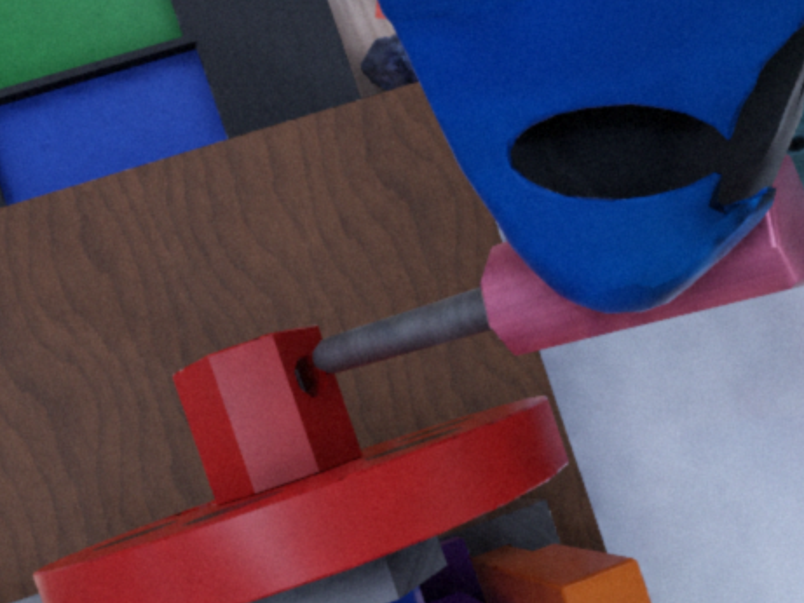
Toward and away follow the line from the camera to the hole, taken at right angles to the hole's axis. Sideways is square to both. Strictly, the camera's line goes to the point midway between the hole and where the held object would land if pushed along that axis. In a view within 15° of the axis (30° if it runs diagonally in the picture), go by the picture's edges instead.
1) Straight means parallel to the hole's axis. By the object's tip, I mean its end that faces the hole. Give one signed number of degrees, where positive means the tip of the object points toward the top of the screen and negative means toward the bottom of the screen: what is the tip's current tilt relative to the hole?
5.8

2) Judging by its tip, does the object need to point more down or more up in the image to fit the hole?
down

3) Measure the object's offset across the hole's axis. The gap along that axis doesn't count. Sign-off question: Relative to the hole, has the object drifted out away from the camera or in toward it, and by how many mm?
Out away from the camera, 1.9 mm

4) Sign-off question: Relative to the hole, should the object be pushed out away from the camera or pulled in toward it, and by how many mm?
In toward the camera, 1.9 mm

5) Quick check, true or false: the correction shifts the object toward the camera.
True

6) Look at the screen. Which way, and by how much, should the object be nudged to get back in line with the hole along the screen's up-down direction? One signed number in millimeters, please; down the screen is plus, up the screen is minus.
+1.7 mm

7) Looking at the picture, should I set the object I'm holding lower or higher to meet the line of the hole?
lower

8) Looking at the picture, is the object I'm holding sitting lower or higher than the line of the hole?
higher
